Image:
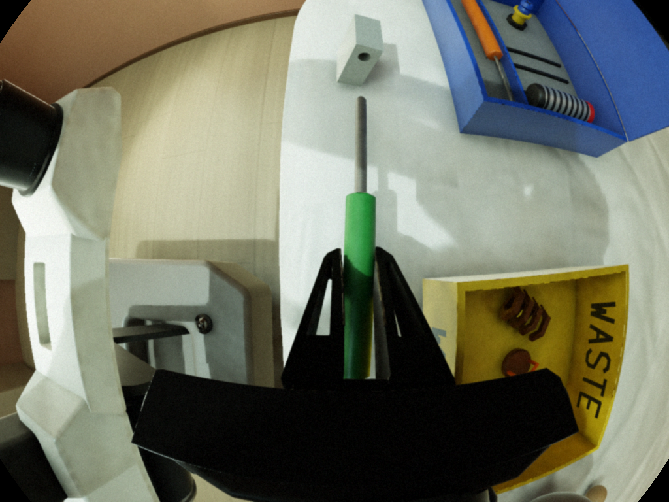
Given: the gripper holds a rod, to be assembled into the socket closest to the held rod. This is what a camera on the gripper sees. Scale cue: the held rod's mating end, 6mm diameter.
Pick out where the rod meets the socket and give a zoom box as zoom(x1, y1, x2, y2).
zoom(300, 40, 420, 160)
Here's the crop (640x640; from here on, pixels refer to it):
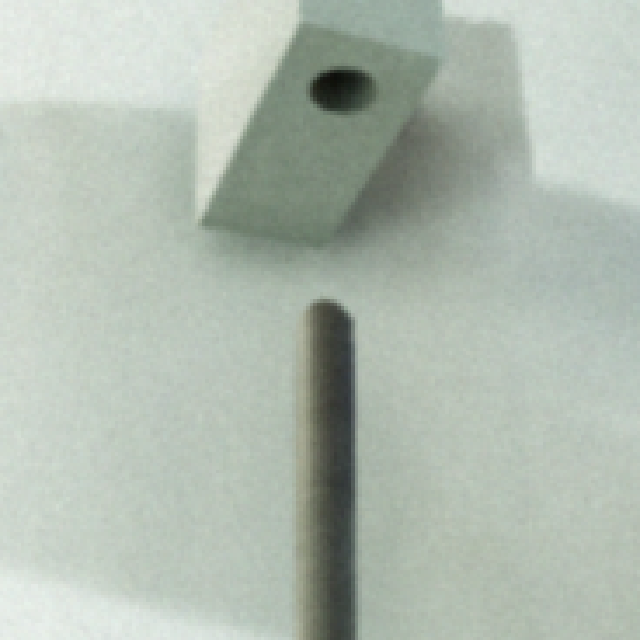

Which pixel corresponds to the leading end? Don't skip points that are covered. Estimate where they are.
[325, 309]

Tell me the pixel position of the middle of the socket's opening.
[343, 91]

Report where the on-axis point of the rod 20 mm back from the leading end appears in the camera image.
[325, 459]

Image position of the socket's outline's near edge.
[342, 68]

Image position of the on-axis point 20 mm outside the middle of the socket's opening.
[351, 211]

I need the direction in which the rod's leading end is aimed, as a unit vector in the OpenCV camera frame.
[0.04, -0.99, 0.13]

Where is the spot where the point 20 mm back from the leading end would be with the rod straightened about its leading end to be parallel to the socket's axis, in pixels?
[330, 465]

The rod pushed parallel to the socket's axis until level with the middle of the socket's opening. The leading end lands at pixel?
[315, 91]

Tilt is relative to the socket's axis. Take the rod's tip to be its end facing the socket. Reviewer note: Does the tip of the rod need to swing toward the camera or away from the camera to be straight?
The tip needs to swing 3° toward the camera.

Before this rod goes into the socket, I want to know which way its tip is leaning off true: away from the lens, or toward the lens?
Away from the lens

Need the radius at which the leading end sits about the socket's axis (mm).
3.3
